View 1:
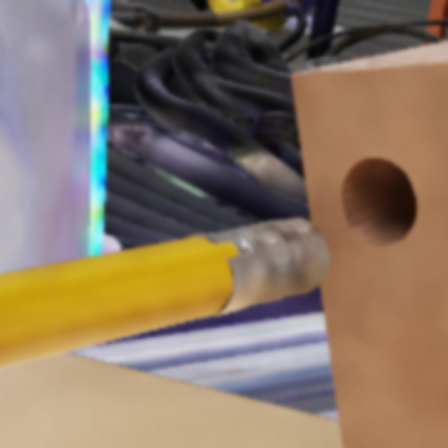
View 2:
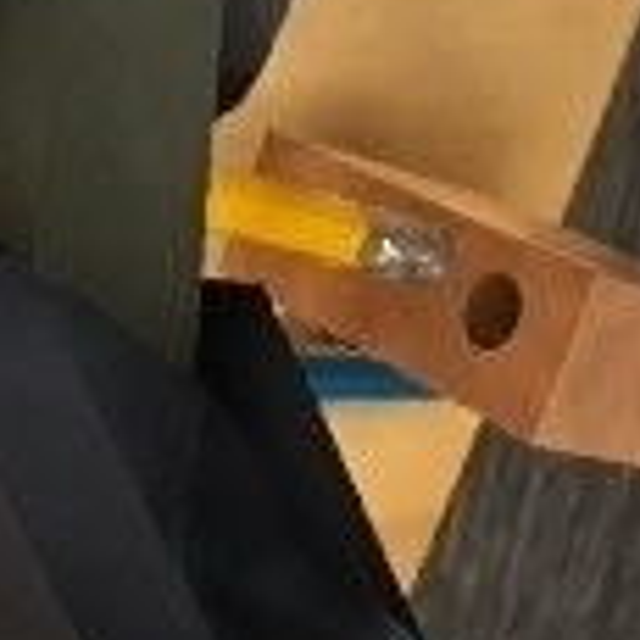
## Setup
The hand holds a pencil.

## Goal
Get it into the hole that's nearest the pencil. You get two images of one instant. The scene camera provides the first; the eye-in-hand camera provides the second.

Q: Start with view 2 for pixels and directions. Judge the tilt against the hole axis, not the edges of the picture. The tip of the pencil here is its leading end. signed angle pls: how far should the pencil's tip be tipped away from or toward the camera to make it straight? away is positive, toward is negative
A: -4°
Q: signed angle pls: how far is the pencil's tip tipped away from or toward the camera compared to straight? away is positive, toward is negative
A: +4°
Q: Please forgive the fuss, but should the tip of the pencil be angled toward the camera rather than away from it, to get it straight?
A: Yes
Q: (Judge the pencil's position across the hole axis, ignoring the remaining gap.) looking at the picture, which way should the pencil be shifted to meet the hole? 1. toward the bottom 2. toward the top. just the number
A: 1
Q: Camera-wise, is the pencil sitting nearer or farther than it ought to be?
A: farther
